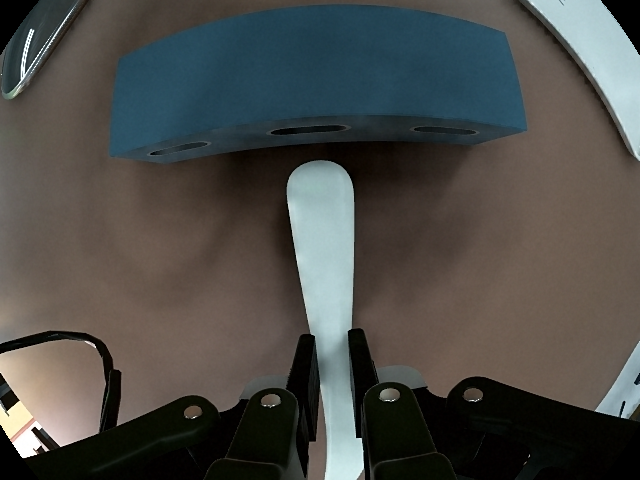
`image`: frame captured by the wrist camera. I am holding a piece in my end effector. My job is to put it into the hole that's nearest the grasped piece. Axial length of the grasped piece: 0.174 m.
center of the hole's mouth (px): [308, 129]
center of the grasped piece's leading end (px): [317, 160]
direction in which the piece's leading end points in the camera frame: [-0.08, -1.00, 0.00]
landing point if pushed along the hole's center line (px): [315, 135]
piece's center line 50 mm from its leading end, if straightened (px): [324, 290]
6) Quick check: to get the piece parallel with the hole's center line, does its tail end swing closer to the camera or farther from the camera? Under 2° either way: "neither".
farther
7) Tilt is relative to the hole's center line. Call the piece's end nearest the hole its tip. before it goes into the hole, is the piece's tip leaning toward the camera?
no
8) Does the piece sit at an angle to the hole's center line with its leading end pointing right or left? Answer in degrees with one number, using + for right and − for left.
-1
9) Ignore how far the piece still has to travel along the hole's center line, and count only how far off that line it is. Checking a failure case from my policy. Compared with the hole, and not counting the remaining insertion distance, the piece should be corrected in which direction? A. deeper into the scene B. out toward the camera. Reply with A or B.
B
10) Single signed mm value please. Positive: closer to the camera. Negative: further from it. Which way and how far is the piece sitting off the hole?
-9
